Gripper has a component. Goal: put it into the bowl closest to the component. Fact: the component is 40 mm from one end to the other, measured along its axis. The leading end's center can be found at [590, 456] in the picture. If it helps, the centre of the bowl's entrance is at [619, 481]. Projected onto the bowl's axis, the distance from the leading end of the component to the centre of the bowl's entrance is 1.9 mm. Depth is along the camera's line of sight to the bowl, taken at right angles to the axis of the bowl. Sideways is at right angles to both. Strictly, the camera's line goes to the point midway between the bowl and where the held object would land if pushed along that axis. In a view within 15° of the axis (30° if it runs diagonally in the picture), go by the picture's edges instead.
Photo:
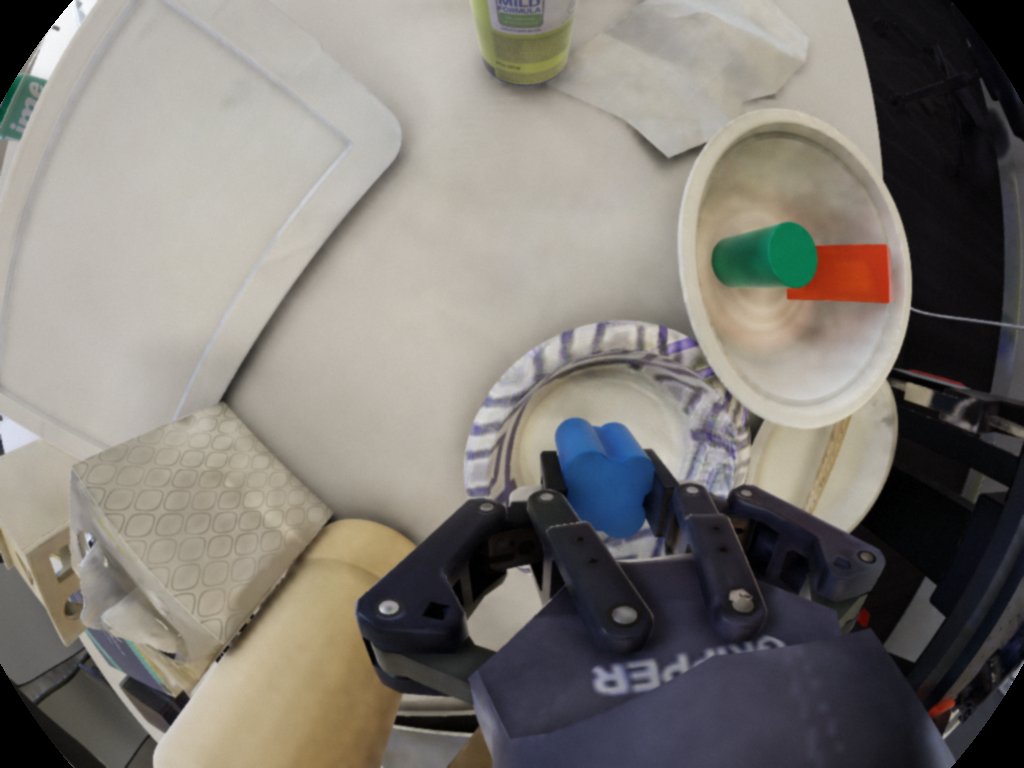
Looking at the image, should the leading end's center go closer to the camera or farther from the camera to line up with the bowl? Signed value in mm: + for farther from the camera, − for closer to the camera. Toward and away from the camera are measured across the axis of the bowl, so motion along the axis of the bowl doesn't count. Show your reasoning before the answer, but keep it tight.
Leading end at [590, 456], bowl at [619, 481]
Gap along the axis ≈ 1.9 mm
Pushed straight in, it lands at [589, 455]
Its miss has a component of 36.3 px closer to the camera
Scale that way ≈ 1.85 px/mm
Offset = 36.3 / 1.85 = 19.6 mm
So: 19.6
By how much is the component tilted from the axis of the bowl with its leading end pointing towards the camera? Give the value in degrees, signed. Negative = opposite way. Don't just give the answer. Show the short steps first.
If it were straight, the component would be seen about 24° from end-on
It's seen about 25° from end-on
Its tail end leans 25 - 24 = 1° farther from the camera, so its leading end points closer to the camera
So: 1
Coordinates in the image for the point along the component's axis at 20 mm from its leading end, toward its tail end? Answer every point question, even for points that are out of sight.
[597, 475]
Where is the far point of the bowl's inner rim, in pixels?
[655, 569]
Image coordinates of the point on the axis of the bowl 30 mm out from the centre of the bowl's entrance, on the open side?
[634, 512]
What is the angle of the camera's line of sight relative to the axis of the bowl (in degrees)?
29
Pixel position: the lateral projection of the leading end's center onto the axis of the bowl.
[620, 482]
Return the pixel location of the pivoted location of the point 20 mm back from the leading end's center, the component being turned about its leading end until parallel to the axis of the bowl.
[597, 474]
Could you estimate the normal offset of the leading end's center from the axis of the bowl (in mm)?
21.2
